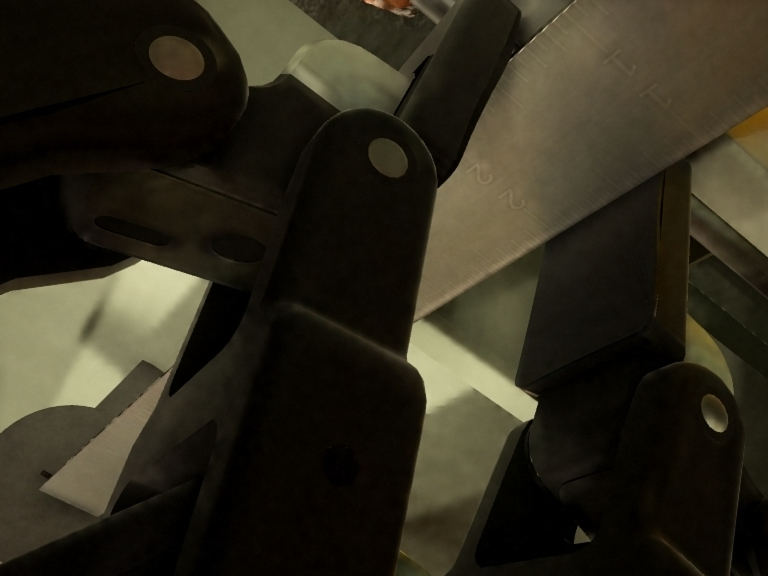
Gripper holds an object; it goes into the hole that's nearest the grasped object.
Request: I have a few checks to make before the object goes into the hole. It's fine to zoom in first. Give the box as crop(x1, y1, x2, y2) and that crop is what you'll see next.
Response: crop(0, 396, 180, 576)
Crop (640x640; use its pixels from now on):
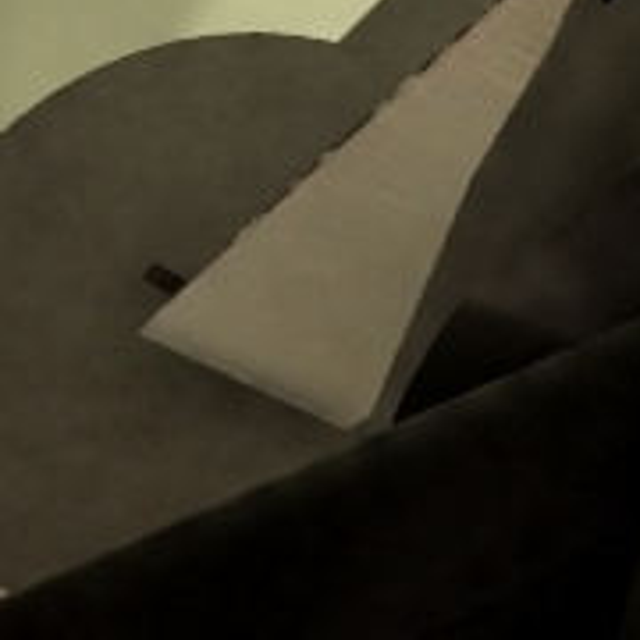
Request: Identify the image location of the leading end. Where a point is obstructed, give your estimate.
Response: (245, 377)
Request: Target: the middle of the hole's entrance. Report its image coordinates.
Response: (251, 330)
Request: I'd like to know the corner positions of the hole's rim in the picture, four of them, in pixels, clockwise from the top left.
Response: (154, 261), (358, 381), (347, 399), (141, 278)
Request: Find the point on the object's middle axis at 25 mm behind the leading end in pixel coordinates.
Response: (303, 334)
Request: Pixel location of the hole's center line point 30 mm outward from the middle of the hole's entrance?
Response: (307, 269)
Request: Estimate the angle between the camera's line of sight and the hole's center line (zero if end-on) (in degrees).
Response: 16
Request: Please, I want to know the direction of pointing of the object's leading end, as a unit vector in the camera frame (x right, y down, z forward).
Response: [-0.57, 0.40, 0.72]
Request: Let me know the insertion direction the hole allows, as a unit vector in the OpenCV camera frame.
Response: [-0.52, 0.43, 0.73]
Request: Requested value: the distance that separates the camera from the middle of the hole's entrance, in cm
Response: 33.4 cm
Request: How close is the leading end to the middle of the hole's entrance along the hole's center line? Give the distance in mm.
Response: 5.4 mm
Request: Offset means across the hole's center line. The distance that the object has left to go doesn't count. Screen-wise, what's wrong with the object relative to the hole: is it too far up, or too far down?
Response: It's too far down on the screen.
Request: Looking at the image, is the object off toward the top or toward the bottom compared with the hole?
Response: It's off toward the bottom of the image.
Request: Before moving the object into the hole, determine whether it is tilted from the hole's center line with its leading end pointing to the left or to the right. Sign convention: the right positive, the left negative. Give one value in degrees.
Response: -3
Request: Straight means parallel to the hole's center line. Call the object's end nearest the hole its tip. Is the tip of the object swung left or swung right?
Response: It's swung left.
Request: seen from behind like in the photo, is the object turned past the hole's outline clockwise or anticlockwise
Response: anticlockwise
